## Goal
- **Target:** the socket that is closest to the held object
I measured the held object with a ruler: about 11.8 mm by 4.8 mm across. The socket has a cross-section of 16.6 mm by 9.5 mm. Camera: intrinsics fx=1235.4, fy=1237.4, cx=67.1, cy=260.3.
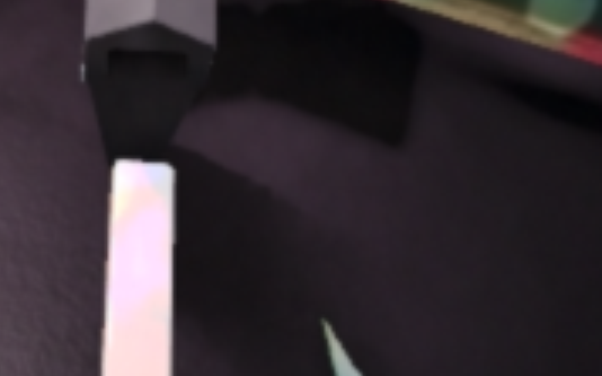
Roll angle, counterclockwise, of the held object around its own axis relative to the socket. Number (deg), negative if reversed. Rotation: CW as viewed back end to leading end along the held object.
-2
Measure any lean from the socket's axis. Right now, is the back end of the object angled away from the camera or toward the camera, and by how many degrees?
Toward the camera, 9 degrees
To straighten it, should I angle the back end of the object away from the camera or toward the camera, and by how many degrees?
Away from the camera, 9 degrees
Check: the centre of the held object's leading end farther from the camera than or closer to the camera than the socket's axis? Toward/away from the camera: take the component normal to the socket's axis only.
Farther
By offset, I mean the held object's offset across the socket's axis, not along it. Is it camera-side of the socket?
No.
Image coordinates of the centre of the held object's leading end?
(143, 167)
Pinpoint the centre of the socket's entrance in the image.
(147, 64)
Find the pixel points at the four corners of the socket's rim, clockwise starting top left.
(107, 48), (191, 52), (185, 80), (104, 75)
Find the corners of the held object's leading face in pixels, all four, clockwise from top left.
(114, 157), (174, 163), (171, 178), (111, 172)
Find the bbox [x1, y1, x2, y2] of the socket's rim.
[104, 48, 191, 80]
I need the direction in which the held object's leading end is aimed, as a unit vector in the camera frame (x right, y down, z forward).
[0.06, -0.82, 0.57]
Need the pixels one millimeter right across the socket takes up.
5.0
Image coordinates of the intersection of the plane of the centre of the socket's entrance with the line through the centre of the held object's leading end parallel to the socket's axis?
(145, 78)
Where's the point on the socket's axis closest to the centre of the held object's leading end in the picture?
(145, 155)
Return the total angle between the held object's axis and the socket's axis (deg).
9
